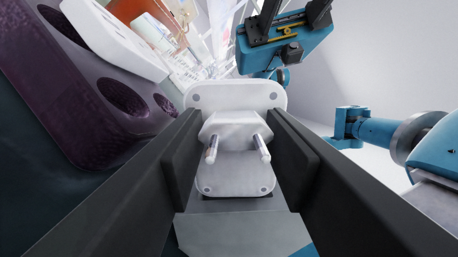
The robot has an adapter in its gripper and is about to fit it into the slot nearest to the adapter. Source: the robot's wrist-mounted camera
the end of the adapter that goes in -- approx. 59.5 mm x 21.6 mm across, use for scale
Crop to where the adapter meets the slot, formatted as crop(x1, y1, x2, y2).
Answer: crop(160, 50, 340, 230)
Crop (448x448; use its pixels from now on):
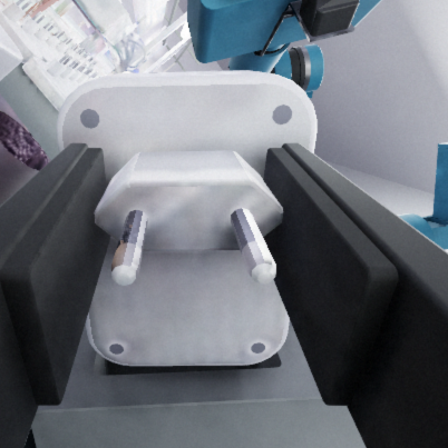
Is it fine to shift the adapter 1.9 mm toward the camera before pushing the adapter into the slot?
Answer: No. That move goes the wrong way. Turn the adapter 4° counterclockwise, as seen from its tail end. Shift the adapter 1.9 mm away from the camera. Then guide it straight in.
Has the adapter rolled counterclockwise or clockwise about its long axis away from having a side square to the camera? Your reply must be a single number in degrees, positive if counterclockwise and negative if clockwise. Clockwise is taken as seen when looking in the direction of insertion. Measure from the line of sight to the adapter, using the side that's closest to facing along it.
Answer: 1
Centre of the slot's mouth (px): x=185, y=343
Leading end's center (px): x=186, y=342
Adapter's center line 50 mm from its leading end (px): x=185, y=206
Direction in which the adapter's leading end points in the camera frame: [0.02, 0.92, 0.38]
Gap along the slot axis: 2.6 mm
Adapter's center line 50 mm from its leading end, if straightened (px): x=189, y=207
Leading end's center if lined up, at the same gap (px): x=186, y=337
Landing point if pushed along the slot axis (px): x=186, y=347
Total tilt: 1°
